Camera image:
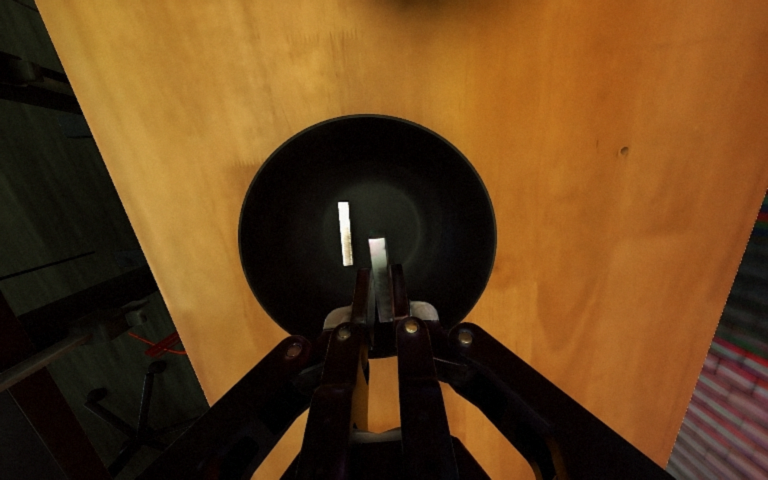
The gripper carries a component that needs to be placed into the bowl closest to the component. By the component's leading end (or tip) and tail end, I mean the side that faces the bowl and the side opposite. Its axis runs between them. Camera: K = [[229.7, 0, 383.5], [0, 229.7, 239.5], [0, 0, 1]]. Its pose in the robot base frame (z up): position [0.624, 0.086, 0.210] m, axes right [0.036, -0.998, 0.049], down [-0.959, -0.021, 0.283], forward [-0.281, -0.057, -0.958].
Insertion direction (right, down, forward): [-0.05, -0.28, 0.96]
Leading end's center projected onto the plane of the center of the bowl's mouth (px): (381, 264)
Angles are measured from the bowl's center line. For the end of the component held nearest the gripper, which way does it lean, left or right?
left
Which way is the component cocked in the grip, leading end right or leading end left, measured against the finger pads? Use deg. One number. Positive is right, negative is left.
-0.5
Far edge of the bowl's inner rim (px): (377, 357)
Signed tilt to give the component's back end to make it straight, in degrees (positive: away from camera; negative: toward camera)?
-5.6°
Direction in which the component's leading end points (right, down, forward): [0.00, -0.38, 0.93]
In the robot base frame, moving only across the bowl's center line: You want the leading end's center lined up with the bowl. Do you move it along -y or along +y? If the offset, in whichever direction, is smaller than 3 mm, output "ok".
+y
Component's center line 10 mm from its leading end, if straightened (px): (383, 279)
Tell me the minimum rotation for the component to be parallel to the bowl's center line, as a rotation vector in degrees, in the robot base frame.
[3, 6, 0]
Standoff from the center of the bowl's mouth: 12.1 mm
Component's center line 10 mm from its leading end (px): (382, 280)
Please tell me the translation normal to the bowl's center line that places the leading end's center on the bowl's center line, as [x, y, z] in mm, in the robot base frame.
[6.4, 7.2, 0.0]
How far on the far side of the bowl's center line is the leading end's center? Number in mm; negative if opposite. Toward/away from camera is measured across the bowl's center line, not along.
6.9
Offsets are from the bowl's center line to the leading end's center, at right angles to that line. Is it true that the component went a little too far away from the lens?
Yes
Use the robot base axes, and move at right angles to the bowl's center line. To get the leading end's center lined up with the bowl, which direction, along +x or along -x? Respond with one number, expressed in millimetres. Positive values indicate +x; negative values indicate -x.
6.4
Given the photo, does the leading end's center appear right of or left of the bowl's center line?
Right
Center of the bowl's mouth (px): (371, 255)
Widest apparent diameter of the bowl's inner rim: 253 px
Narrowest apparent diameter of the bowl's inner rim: 238 px
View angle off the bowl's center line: 20.4 degrees
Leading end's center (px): (382, 272)
